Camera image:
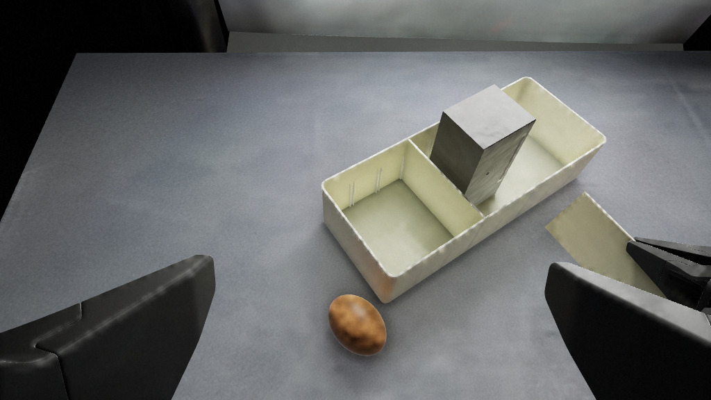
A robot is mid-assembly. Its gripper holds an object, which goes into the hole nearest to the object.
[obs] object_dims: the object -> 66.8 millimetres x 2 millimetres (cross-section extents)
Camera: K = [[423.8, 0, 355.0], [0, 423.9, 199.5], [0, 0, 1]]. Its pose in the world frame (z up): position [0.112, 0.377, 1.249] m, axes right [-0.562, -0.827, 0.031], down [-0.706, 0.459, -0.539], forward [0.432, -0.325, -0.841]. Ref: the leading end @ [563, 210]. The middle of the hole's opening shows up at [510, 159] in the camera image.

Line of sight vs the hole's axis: 74°

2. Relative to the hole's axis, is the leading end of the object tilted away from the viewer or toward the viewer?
Toward

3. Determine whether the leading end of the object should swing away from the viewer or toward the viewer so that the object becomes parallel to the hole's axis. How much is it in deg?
Away, 4°

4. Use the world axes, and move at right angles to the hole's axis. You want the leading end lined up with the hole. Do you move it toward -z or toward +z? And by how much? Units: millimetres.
+z, 7 mm

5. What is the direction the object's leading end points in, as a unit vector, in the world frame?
[1.00, 0.00, 0.09]
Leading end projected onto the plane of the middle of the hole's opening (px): [511, 162]
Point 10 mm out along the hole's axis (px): [518, 166]
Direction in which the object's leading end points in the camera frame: [-0.56, -0.75, 0.35]

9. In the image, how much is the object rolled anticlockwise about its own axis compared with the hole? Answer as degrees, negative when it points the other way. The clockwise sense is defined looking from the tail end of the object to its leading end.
-5

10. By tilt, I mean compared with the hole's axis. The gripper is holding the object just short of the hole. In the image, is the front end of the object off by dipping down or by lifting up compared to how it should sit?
up

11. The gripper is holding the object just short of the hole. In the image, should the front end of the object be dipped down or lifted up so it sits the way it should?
down
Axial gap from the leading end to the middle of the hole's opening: 68 mm
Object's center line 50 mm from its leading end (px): [603, 251]

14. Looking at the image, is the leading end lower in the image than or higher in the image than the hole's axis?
Lower
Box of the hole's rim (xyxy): [498, 135, 525, 180]

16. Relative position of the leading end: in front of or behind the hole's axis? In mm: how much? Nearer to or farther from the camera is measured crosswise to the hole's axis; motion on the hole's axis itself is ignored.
Unclear from this view: probably between 5 mm in front and 11 mm behind. A closer look or another angle would help.
